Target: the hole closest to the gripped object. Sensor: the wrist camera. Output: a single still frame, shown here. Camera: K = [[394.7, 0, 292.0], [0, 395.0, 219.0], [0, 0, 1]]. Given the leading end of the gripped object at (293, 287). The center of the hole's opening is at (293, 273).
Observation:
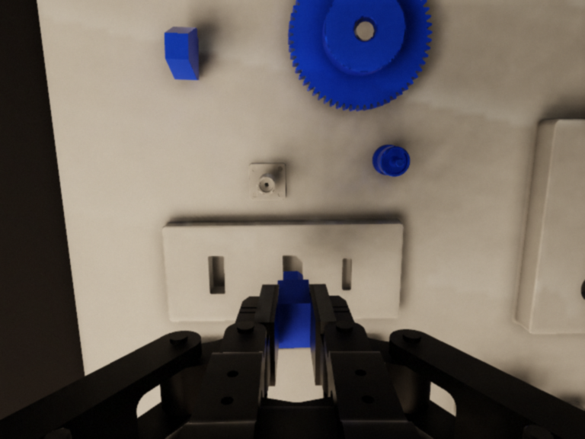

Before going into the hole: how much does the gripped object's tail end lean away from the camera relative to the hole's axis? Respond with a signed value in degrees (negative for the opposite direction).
13
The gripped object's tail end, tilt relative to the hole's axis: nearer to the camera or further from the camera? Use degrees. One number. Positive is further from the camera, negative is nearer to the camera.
13
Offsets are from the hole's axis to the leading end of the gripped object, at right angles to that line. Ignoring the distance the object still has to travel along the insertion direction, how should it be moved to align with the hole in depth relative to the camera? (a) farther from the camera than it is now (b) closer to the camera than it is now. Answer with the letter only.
a
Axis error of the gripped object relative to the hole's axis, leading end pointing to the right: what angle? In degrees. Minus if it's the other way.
2
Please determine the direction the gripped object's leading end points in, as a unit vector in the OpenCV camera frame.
[-0.01, -0.42, 0.91]
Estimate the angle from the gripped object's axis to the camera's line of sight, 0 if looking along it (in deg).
34°
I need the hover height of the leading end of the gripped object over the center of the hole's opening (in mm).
22.6 mm
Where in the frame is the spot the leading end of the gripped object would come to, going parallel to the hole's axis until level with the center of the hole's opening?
(292, 270)
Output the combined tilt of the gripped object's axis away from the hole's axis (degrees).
13°
